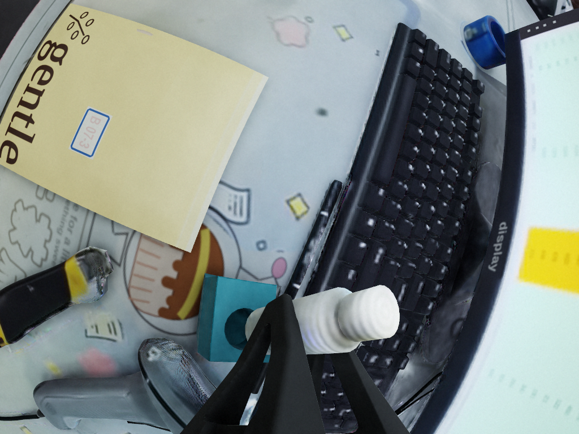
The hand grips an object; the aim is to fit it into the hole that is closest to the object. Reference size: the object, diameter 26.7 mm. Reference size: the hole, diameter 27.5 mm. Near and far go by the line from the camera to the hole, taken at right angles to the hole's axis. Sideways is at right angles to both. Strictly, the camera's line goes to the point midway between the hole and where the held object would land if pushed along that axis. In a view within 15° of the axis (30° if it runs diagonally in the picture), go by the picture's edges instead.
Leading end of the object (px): [264, 331]
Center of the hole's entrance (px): [244, 329]
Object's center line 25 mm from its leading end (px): [292, 327]
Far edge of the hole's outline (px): [263, 334]
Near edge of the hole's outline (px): [225, 323]
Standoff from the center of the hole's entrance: 26 mm
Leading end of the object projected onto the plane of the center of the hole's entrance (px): [246, 326]
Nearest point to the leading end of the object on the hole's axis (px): [263, 334]
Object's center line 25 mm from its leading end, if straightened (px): [288, 336]

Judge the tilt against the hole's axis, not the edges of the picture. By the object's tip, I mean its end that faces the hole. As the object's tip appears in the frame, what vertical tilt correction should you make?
Tip tilted up

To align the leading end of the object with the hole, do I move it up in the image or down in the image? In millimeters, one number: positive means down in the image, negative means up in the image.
+2

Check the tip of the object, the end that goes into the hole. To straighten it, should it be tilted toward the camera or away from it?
Away from it

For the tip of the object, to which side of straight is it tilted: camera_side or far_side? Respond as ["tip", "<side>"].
["tip", "camera_side"]

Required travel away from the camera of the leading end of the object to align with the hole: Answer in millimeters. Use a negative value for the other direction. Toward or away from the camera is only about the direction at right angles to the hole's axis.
0
